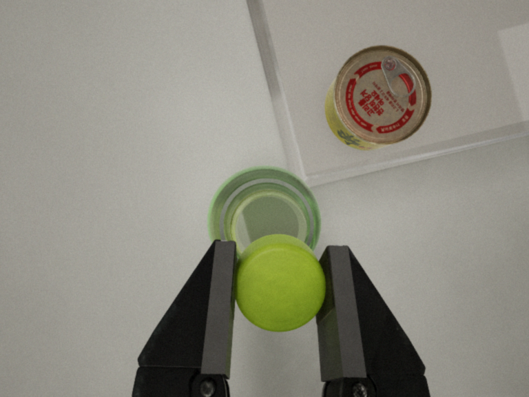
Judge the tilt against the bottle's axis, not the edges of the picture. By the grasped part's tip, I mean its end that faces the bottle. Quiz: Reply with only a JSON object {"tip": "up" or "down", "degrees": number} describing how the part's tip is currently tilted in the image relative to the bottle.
{"tip": "up", "degrees": 8}

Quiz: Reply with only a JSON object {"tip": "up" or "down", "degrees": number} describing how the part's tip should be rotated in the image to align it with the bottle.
{"tip": "down", "degrees": 8}

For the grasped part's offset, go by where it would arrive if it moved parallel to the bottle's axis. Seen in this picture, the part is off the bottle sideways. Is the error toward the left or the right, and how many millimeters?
Toward the right, 2.2 mm

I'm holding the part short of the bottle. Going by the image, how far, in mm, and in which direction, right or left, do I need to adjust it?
2.2 mm, left

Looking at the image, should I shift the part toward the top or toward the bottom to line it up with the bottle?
Shift it toward the top of the image.
